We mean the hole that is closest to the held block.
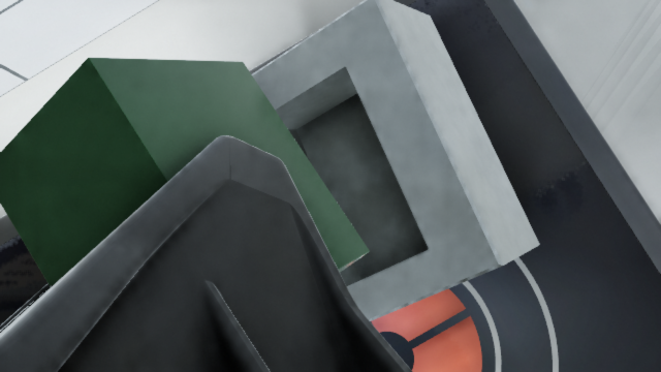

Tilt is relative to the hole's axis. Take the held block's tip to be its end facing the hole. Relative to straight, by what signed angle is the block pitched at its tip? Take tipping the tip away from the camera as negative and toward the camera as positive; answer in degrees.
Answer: -2°

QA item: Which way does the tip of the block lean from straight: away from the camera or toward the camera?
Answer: The tip leans 2° away from the camera.

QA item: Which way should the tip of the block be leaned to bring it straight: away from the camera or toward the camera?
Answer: The tip should be leaned 2° toward the camera.

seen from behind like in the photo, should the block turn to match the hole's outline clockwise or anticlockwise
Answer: clockwise

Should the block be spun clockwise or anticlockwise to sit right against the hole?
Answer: clockwise

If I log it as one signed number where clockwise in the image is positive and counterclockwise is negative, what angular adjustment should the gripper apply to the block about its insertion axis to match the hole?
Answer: 9°

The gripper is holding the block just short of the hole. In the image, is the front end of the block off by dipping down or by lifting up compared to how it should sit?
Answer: up

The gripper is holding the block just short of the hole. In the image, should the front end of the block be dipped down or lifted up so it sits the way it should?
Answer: down
